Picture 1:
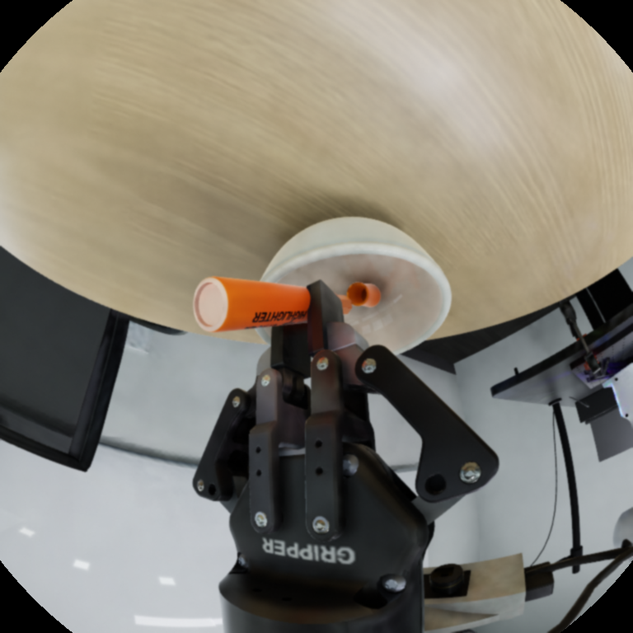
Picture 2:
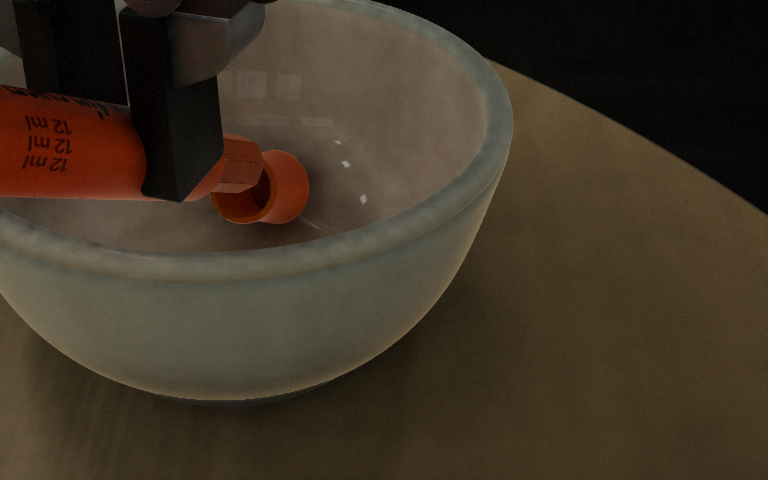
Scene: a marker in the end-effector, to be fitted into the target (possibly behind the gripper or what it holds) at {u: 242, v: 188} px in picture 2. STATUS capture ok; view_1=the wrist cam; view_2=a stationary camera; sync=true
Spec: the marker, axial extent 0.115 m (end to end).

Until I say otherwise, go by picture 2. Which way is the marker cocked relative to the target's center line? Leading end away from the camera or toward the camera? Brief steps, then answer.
Leading end at (237, 164)
50 mm back along its center line: (134, 153)
If it were straight, that would be at (149, 162)
The difference has a component of 15.3 px away from the camera
At about 4.79 px/mm, that's 15.3 / 4.79 = 3.2 mm
Its rear end leans asin(3.2 / 50) = 4° that way, so its leading end points toward the camera
Answer: Toward
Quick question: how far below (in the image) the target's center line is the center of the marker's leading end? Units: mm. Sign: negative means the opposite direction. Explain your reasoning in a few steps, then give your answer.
Leading end at (237, 164), target at (242, 188)
Gap along the axis ≈ 20.0 mm
Pushed straight in, it lands at (265, 164)
Its miss has a component of 23.7 px up in the image
Scale that way ≈ 4.05 px/mm
Offset = 23.7 / 4.05 = 5.9 mm
Answer: -5.9
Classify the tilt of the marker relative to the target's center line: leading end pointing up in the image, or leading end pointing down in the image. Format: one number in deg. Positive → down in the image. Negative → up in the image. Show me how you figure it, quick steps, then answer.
Leading end at (237, 164)
50 mm back along its center line: (134, 153)
If it were straight, that would be at (149, 162)
The difference has a component of 9.2 px up in the image
At about 5.16 px/mm, that's 9.2 / 5.16 = 1.8 mm
Its rear end leans asin(1.8 / 50) = 2° that way, so its leading end points down in the image
Answer: +2
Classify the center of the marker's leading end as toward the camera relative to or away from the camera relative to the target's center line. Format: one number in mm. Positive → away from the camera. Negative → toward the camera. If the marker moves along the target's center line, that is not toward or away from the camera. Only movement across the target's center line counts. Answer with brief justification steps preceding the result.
Picture 2: leading end at (237, 164), target at (242, 188)
Picture 1: leading end at (342, 305), target at (357, 294)
Let g be the gap along the axis, d the offset away from picture 2's camera, and s the offset downward in picture 2
s ≈ -5.8 mm
In picture 2 it looks 0.7 mm out along the axis: 0.34 g + 0.94 d + 0.03 s = 0.7
In picture 1 it looks 8.9 mm out along the axis: 0.38 g - 0.73 d + 0.56 s = 8.9
Solving: g = 19.9 mm, d = -6.3 mm
Answer: -6.3
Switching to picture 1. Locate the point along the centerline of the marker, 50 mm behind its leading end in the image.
(307, 304)
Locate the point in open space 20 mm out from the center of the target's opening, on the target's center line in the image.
(346, 292)
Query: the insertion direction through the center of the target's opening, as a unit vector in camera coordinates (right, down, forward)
[0.51, -0.03, 0.86]
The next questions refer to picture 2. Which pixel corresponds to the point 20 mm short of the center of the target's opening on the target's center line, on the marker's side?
(212, 189)
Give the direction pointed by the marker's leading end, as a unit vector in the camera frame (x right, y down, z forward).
[0.29, -0.02, 0.96]
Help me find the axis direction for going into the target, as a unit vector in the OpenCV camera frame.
[0.23, -0.05, 0.97]
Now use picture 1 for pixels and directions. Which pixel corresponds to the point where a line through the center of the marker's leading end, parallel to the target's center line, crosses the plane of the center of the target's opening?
(354, 305)
